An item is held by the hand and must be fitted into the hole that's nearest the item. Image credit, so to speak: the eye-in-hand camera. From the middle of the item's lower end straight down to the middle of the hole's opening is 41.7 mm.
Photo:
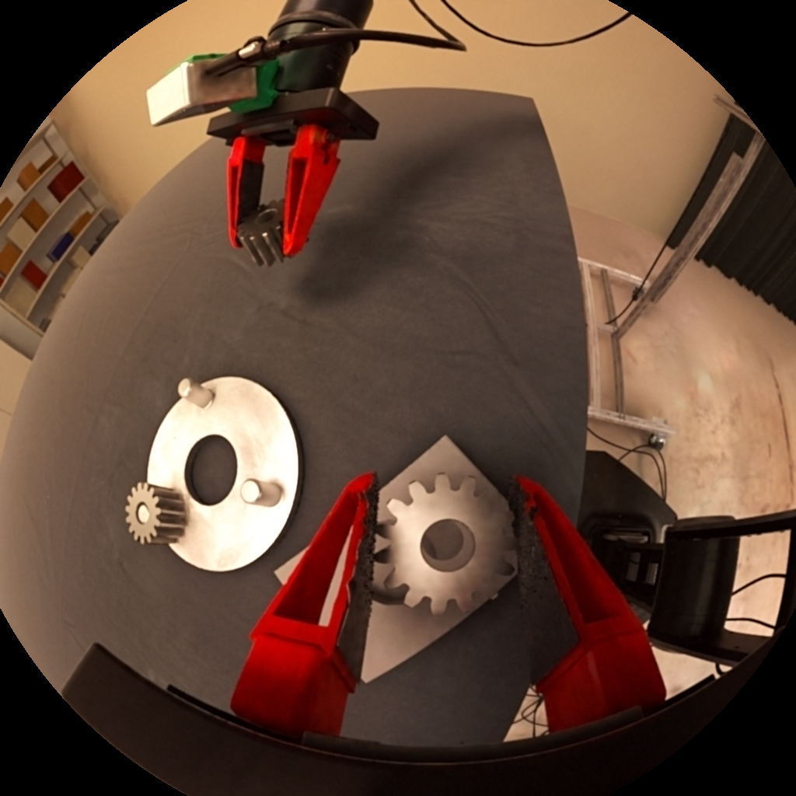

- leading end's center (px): [442, 540]
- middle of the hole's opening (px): [391, 563]
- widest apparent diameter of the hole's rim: 90 px
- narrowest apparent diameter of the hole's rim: 85 px
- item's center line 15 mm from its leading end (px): [445, 543]
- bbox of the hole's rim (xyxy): [347, 519, 437, 605]
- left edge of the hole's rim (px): [347, 561]
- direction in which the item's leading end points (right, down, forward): [0.09, 0.39, 0.92]
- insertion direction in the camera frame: [0.10, 0.37, 0.92]
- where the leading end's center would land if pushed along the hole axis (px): [439, 534]
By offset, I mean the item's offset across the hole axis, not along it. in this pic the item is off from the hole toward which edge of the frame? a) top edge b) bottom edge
a
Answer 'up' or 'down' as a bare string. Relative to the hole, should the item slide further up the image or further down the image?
down
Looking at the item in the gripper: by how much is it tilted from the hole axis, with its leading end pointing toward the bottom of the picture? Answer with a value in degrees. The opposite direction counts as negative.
1
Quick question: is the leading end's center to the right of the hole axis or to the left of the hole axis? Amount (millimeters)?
23.6 mm right
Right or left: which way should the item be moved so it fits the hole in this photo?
left
